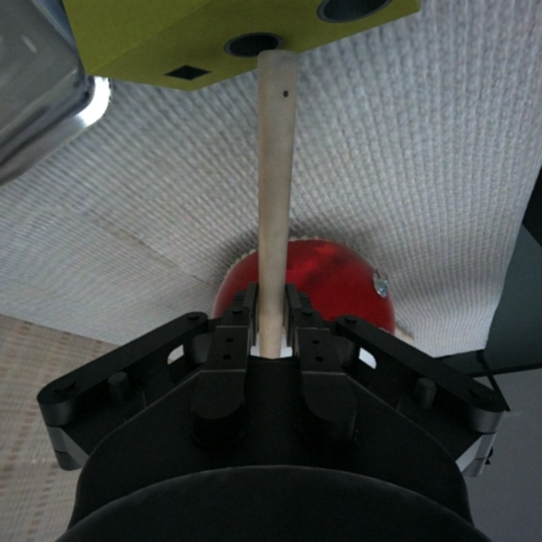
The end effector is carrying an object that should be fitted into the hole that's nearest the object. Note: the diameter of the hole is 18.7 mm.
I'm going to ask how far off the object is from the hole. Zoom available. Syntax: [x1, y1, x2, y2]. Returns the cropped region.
[150, 0, 410, 260]
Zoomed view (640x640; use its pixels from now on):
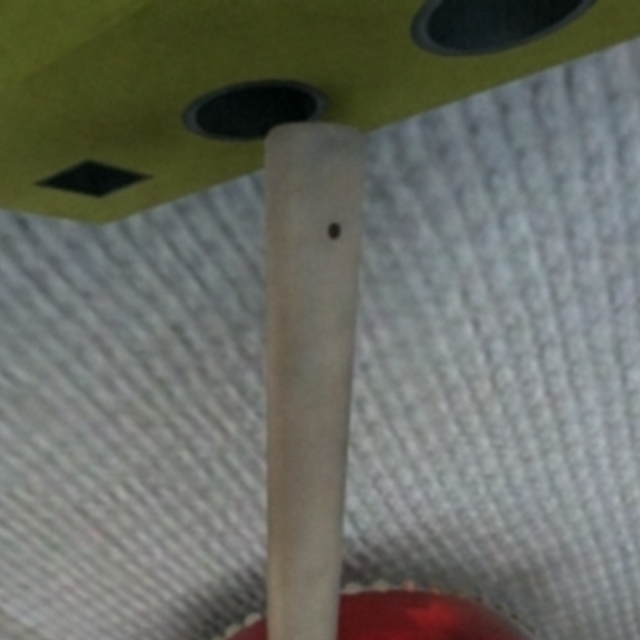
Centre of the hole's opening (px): (256, 113)
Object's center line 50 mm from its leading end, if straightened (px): (341, 471)
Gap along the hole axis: 3.3 mm
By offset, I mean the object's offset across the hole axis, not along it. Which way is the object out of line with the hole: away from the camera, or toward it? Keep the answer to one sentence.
It is out of line toward the camera.
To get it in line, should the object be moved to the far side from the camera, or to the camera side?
To the far side from the camera, 2.6 mm.
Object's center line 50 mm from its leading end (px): (307, 464)
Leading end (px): (316, 126)
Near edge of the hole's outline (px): (251, 86)
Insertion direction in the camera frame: [-0.10, -0.91, -0.40]
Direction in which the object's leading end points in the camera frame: [0.02, -0.83, -0.55]
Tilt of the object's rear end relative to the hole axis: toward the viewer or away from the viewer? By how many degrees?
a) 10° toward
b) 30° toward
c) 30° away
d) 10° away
d
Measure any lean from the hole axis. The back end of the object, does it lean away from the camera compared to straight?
Yes
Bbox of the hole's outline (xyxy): [194, 85, 316, 137]
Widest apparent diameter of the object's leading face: 99 px
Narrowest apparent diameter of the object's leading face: 16 px
